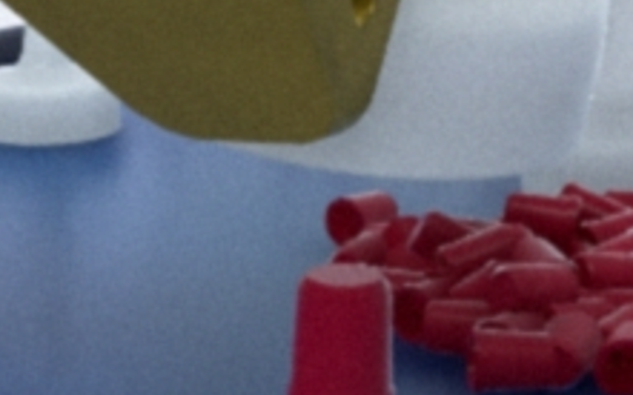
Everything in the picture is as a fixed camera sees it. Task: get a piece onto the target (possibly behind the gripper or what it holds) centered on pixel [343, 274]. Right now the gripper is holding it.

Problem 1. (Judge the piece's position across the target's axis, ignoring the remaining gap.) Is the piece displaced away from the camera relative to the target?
Yes
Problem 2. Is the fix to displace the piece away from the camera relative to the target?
No
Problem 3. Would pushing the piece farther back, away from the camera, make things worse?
Yes
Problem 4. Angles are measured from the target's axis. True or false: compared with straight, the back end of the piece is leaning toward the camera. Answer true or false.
true
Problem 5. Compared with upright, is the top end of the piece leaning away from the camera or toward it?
toward
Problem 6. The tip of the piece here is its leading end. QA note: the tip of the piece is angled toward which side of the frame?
Left
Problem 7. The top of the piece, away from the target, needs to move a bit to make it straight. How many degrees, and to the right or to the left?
6° to the left
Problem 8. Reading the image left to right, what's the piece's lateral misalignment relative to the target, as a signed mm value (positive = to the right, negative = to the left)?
+1 mm
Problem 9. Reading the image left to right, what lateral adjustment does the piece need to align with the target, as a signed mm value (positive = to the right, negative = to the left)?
-1 mm
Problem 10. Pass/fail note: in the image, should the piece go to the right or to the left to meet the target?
To the left
